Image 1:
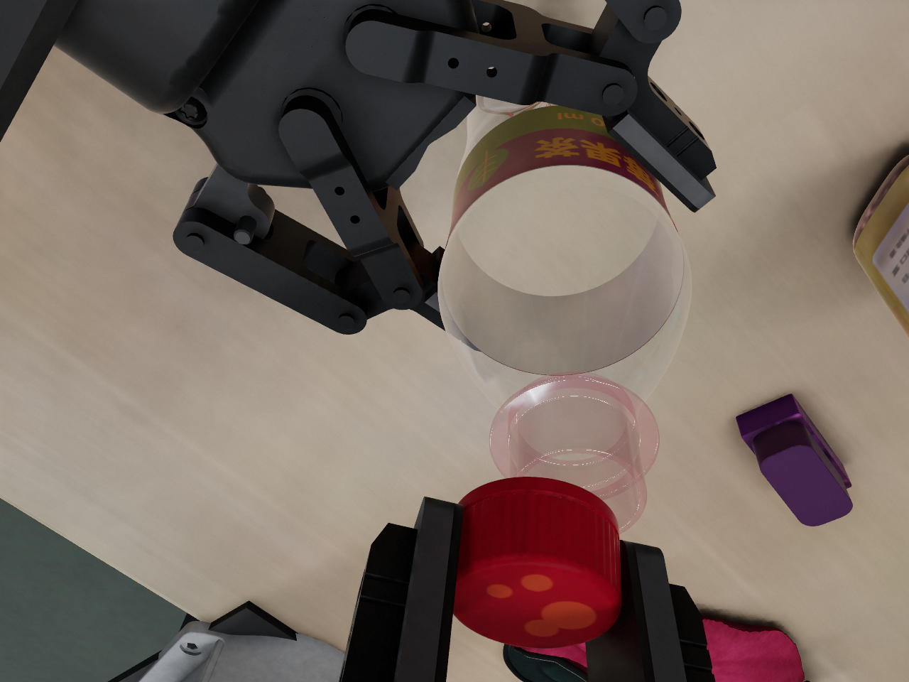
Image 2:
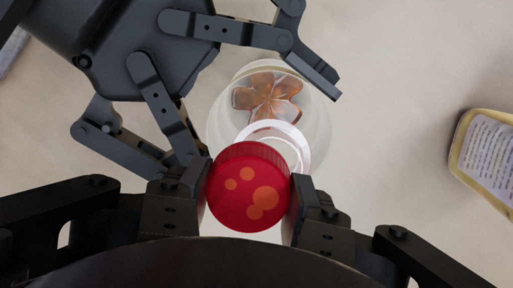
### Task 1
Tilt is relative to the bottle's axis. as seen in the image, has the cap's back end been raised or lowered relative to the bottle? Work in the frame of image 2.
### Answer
it's been lowered.
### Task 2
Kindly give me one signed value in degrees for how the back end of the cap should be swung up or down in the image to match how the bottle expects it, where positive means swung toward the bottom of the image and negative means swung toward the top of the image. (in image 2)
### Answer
-7°
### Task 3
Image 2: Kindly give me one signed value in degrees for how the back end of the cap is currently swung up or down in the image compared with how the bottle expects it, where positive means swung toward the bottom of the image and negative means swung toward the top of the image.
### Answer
+7°
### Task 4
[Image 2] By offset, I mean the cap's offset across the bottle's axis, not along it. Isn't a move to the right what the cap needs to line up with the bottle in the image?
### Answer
Yes
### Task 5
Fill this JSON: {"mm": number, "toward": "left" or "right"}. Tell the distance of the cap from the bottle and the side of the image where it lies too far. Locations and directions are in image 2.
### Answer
{"mm": 7, "toward": "left"}
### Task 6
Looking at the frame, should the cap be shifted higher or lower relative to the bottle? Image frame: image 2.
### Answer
Higher
